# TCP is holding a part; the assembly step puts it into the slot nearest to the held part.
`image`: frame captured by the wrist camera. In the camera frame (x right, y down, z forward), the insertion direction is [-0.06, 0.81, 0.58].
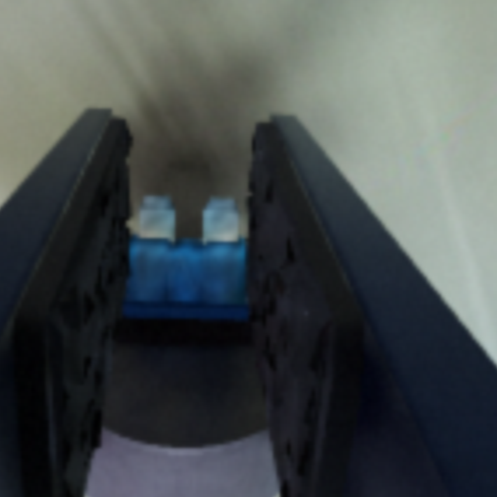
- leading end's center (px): [186, 309]
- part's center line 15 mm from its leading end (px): [189, 221]
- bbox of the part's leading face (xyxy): [122, 298, 248, 321]
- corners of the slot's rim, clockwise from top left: [111, 289], [262, 291], [269, 345], [103, 345]
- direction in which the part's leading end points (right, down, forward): [-0.05, 0.93, 0.36]
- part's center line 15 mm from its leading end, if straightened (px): [189, 235]
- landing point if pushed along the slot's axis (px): [186, 317]
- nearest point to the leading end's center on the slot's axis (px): [187, 309]
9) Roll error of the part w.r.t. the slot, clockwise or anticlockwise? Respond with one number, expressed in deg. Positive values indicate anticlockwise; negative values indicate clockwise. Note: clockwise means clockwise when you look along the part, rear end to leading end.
-2.0
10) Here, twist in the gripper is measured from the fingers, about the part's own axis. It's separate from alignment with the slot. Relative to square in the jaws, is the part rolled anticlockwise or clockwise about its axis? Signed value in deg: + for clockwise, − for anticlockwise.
1.5
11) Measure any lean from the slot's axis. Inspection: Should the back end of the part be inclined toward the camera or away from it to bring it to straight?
The back end should be inclined 14.1° toward the camera.
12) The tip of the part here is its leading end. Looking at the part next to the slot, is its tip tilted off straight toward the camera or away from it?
Its tip is tilted off toward the camera.
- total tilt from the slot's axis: 14.1°
